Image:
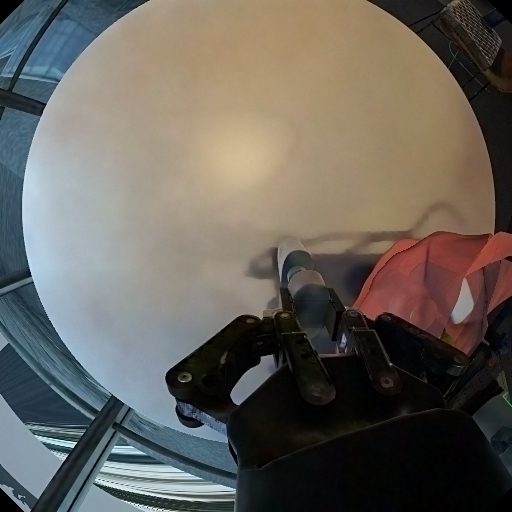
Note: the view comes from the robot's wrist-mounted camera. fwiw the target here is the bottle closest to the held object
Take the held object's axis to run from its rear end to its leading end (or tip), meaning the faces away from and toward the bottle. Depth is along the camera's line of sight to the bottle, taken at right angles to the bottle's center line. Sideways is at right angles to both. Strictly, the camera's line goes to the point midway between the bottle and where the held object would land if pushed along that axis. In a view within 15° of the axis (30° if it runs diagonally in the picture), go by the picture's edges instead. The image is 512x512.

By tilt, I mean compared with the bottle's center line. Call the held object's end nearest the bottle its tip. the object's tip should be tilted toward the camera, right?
no
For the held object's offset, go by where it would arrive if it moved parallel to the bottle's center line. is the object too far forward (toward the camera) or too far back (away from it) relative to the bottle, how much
too far back, 6 mm
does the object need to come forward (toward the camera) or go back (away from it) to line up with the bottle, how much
forward, 6 mm
